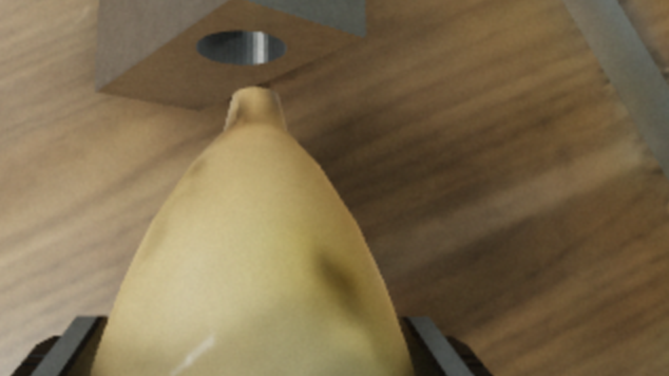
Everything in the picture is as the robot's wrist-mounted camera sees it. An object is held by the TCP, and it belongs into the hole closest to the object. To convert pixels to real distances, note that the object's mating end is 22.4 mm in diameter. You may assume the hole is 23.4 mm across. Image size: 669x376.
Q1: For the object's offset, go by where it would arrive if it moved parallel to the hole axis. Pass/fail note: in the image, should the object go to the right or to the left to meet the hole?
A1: To the left
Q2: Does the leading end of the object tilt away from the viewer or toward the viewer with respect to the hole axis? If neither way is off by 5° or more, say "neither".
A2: away
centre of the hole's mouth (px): [241, 48]
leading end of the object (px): [255, 94]
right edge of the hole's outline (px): [286, 49]
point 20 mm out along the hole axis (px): [240, 124]
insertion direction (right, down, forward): [0.01, -0.99, 0.15]
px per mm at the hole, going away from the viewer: 1.5
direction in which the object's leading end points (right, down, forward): [0.00, -0.95, 0.31]
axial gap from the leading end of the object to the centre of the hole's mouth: 12 mm
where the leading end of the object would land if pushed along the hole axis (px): [256, 48]
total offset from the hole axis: 4 mm
